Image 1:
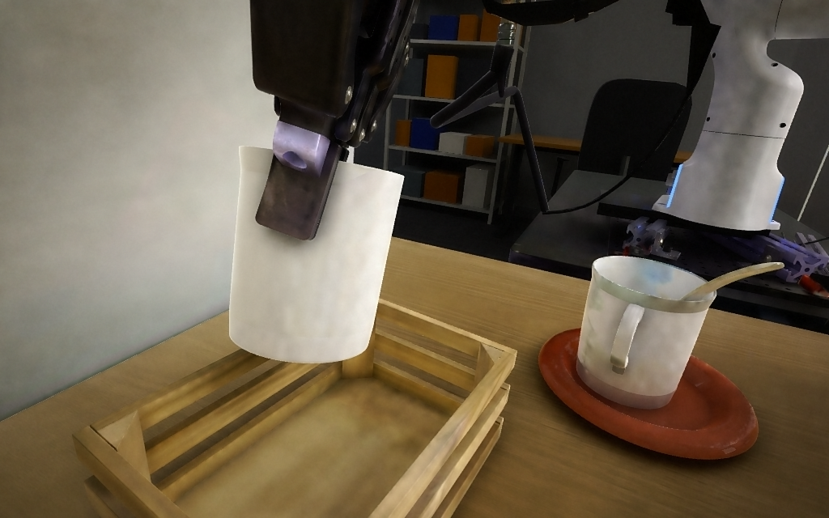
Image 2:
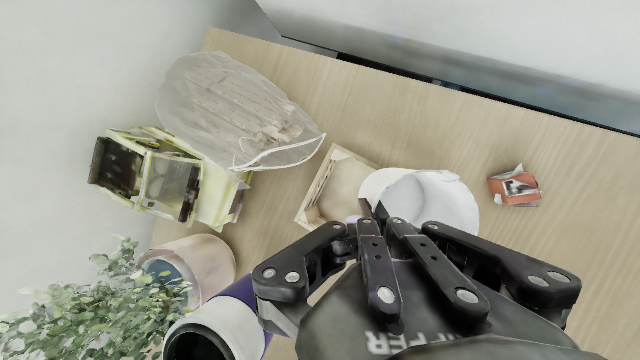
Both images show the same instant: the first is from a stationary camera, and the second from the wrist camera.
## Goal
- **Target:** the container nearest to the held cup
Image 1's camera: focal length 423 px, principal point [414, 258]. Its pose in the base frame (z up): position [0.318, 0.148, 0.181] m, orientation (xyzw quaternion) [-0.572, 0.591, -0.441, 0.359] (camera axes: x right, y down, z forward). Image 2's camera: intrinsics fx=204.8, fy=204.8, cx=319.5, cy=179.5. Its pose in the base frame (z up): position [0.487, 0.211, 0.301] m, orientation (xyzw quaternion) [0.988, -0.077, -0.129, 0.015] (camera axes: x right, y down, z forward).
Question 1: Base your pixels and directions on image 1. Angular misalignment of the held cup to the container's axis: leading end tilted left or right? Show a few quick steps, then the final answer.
Leading end at [301, 335]
30 mm back along its center line: [310, 274]
If it were straight, that would be at [300, 278]
The difference has a component of 8.8 px right
At about 2.24 px/mm, that's 8.8 / 2.24 = 3.9 mm
Its rear end leans asin(3.9 / 30) = 7° that way, so its leading end points left
=> left
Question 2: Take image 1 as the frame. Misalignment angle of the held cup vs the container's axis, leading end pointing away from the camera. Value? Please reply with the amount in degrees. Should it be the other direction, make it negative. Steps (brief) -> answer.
Leading end at [301, 335]
30 mm back along its center line: [310, 274]
If it were straight, that would be at [300, 278]
The difference has a component of 4.9 px farther from the camera
At about 0.87 px/mm, that's 4.9 / 0.87 = 5.6 mm
Its rear end leans asin(5.6 / 30) = 11° that way, so its leading end points closer to the camera
=> -11
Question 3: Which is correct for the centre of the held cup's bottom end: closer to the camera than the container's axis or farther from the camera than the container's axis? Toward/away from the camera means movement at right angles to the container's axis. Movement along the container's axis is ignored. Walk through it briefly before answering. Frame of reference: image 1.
Image 1: leading end at [301, 335], container at [340, 383]
Image 2: leading end at [388, 197], container at [370, 215]
Let g be the gap along the axis, d the offset away from image 1's camera, and s the offset to the right in image 1
s ≈ -17.3 mm
In image 1 it looks 22.7 mm out along the axis: 0.79 g + 0.61 d + 0.03 s = 22.7
In image 2 it looks 17.2 mm across the axis (right is positive): 0.95 d + 0.32 s = 17.2
Solving: g = 10.9 mm, d = 23.9 mm
=> farther
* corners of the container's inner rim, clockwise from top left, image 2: [334, 147], [459, 212], [408, 288], [297, 219]
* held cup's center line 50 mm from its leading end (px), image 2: [406, 210]
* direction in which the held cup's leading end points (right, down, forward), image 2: [0.04, -0.13, 0.99]
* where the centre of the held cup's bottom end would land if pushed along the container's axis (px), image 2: [387, 196]
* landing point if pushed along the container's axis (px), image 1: [301, 355]
